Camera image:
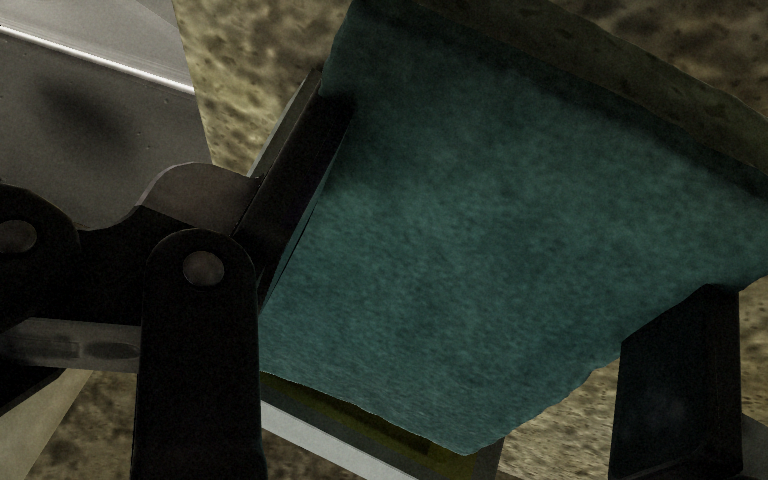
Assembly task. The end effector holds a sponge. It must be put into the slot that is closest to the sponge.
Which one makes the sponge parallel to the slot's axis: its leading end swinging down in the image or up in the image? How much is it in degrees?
13° up

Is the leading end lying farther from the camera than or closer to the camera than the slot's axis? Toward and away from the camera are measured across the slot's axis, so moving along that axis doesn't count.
closer

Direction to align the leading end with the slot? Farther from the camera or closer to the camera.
farther

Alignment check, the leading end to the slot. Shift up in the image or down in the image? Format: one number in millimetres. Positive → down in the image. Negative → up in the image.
-1.8

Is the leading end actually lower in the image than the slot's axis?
yes

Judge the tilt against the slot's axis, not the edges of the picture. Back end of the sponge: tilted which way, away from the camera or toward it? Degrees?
Toward the camera, 3°

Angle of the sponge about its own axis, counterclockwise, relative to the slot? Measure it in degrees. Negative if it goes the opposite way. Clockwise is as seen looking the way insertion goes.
1

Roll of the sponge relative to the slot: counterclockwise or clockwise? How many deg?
1° counterclockwise

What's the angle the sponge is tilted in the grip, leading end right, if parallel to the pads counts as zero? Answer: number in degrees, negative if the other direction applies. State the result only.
0
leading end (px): (358, 378)
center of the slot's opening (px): (354, 373)
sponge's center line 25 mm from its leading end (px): (389, 341)
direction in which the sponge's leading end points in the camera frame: [-0.33, 0.52, 0.78]
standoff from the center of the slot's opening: 8.3 mm
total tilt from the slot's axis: 13°
